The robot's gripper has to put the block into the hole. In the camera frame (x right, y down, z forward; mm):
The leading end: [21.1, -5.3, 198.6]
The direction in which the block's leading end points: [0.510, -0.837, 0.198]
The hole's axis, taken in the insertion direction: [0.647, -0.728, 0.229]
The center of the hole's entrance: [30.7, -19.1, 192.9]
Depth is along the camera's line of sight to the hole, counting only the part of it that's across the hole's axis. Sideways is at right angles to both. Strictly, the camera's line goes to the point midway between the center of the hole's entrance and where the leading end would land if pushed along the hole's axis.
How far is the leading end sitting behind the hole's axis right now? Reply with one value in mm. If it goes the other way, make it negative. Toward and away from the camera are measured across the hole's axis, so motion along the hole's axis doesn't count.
+9.6

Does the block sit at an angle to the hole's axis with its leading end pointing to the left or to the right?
left

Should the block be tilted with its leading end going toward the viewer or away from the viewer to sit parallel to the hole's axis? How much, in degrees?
2° away
